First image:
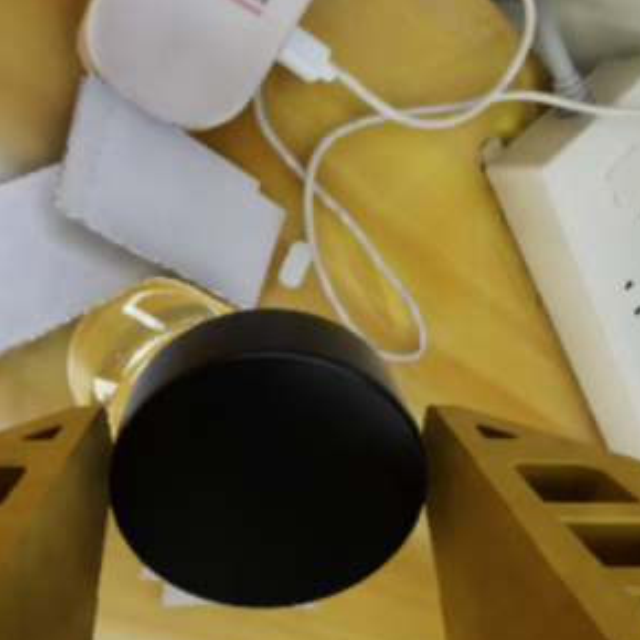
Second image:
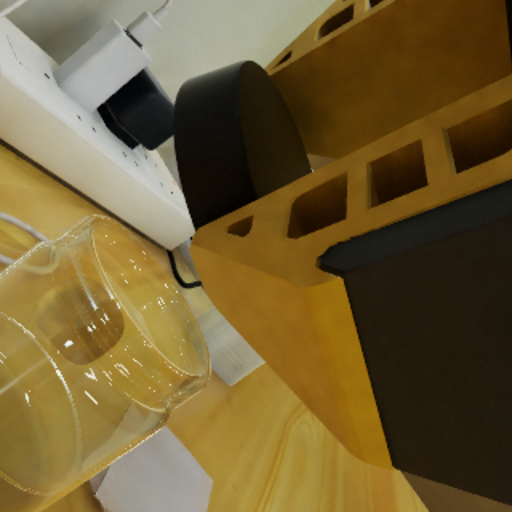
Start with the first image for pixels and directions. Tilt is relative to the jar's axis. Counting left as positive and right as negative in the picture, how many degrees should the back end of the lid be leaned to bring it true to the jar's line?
-21°
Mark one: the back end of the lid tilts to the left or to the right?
left
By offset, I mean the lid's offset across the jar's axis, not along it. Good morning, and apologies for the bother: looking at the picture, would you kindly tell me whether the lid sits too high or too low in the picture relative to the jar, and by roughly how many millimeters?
Too high, by 9.5 mm
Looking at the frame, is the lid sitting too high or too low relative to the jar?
Too high
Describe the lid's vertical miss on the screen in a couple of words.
Too far up
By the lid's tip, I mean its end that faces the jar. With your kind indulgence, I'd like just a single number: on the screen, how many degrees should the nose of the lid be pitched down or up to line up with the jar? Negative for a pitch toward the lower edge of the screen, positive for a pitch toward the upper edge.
-14°
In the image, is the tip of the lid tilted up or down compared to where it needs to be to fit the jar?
up
